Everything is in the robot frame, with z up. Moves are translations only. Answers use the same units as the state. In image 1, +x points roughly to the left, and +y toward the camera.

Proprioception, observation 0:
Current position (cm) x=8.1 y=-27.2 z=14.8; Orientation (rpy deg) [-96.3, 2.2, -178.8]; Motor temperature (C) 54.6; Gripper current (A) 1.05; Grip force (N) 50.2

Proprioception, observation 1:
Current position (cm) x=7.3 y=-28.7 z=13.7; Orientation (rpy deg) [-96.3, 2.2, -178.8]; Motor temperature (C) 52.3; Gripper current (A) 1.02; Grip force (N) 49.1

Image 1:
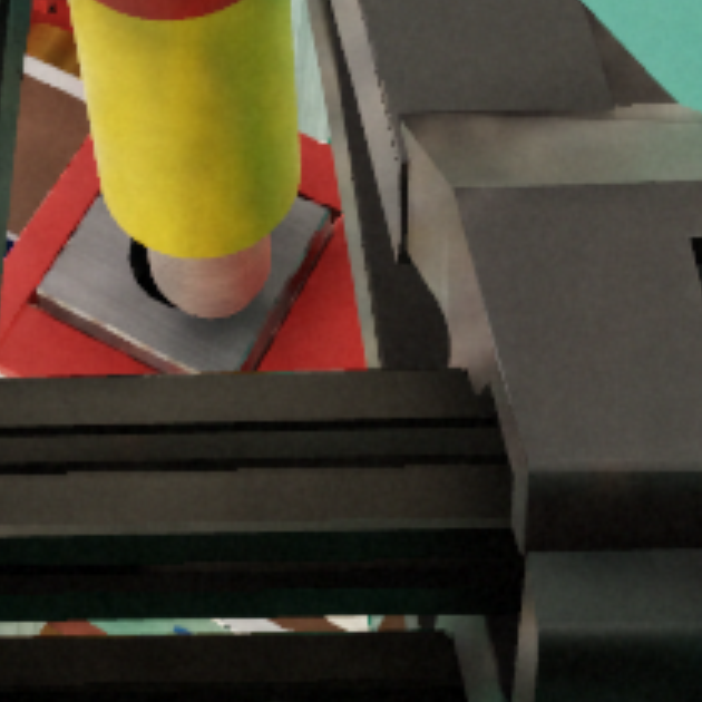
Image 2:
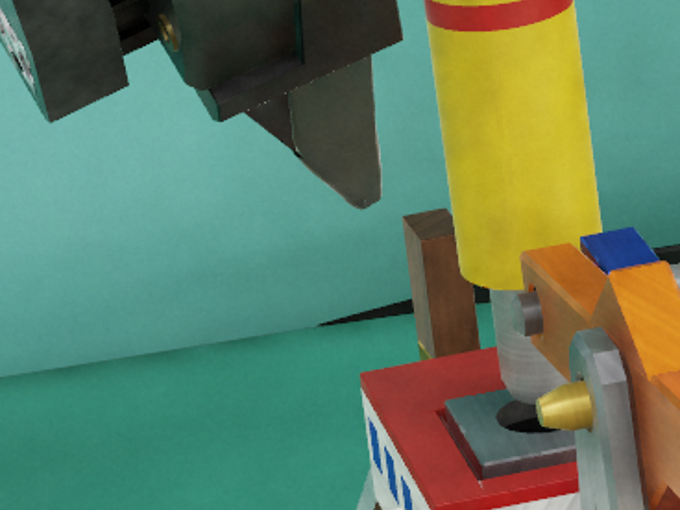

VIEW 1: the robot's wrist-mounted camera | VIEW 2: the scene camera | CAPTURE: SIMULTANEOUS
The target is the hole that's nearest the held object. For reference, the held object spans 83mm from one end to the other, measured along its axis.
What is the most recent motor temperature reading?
52.3 C

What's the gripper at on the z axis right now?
13.7 cm

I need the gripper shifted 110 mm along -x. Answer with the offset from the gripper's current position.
x=-11.0 y=0.0 z=0.0

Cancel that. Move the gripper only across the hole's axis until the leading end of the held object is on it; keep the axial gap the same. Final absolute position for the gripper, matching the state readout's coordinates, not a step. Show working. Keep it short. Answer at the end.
Now at x=7.3 y=-28.7 z=13.7
Move by x=0.3 y=-0.4 z=0.0
x: 7.3 + 0.3 = 7.6
y: -28.7 - 0.4 = -29.1
z: 13.7 + 0.0 = 13.7
Answer: x=7.6 y=-29.1 z=13.7

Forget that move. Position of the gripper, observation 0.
x=8.1 y=-27.2 z=14.8
